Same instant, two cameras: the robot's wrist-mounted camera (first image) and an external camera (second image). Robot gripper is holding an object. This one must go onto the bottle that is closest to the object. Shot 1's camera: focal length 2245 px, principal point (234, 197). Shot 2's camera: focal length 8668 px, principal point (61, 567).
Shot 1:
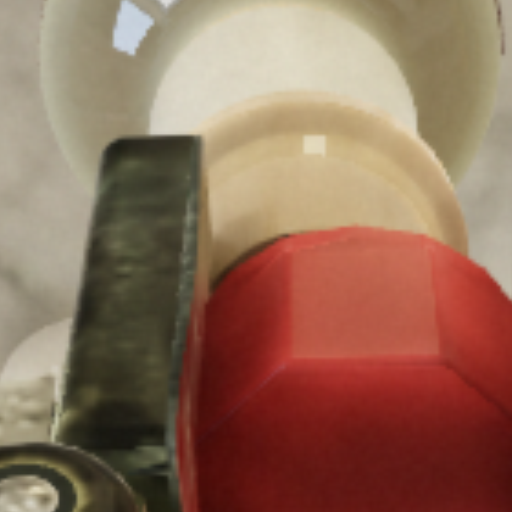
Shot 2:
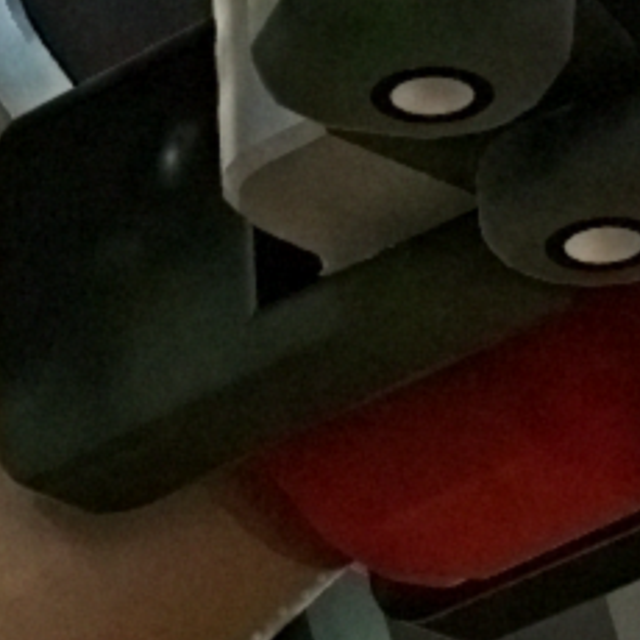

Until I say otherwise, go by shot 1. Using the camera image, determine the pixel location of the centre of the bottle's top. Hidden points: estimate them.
(315, 348)
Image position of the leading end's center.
(358, 374)
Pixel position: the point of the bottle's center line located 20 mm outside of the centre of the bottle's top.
(334, 464)
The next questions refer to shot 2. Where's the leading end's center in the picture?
(374, 372)
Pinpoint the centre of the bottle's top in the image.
(258, 426)
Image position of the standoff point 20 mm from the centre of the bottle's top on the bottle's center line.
(533, 224)
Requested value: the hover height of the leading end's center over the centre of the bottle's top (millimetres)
6
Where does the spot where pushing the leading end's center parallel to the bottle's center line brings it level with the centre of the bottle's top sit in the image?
(289, 434)
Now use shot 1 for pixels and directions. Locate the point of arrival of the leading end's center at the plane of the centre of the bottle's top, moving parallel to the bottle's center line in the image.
(352, 341)
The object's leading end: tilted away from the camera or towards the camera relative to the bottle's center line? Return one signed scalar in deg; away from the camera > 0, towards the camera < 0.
-13.0
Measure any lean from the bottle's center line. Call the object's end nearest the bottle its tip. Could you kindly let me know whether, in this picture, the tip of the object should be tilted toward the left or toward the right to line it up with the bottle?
The tip should be tilted toward the left.
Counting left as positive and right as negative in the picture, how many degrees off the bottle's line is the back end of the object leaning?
4.6°
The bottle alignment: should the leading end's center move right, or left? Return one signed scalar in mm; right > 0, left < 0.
-3
